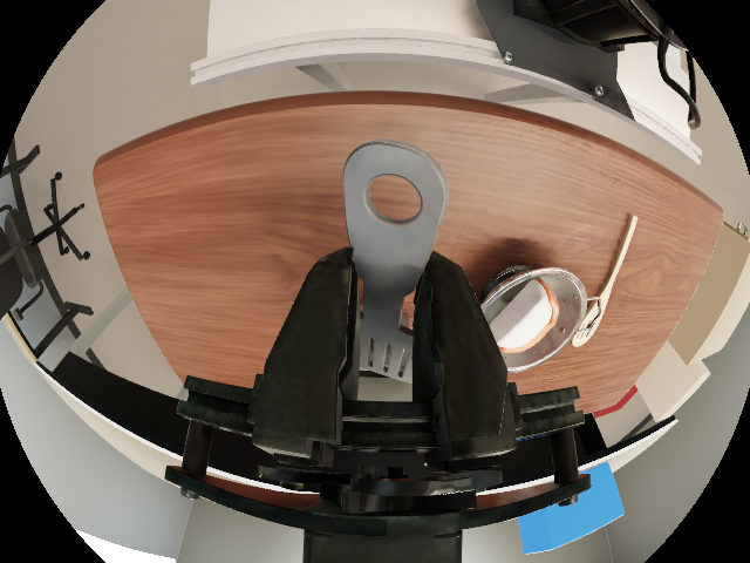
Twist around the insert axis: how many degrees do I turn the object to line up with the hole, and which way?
20°, counterclockwise
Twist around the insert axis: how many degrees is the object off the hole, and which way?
20°, clockwise
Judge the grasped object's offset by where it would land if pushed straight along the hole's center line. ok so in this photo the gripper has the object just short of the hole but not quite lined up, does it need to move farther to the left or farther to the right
farther to the left
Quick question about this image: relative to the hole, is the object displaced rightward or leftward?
It's displaced rightward.
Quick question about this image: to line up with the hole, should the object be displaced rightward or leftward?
It should be displaced leftward.
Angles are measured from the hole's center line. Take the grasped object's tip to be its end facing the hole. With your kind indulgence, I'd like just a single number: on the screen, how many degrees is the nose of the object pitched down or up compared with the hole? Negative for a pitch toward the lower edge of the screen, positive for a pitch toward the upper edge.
-19°
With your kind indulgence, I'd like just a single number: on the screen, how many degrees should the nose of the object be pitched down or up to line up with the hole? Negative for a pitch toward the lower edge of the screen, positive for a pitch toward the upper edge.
+19°
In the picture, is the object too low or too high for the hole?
It's too low in the picture.
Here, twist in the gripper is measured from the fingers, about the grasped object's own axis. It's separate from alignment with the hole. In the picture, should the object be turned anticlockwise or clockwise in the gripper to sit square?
anticlockwise
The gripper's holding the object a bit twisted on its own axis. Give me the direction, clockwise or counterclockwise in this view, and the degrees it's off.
Clockwise, 20°
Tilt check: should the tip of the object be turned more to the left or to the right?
right
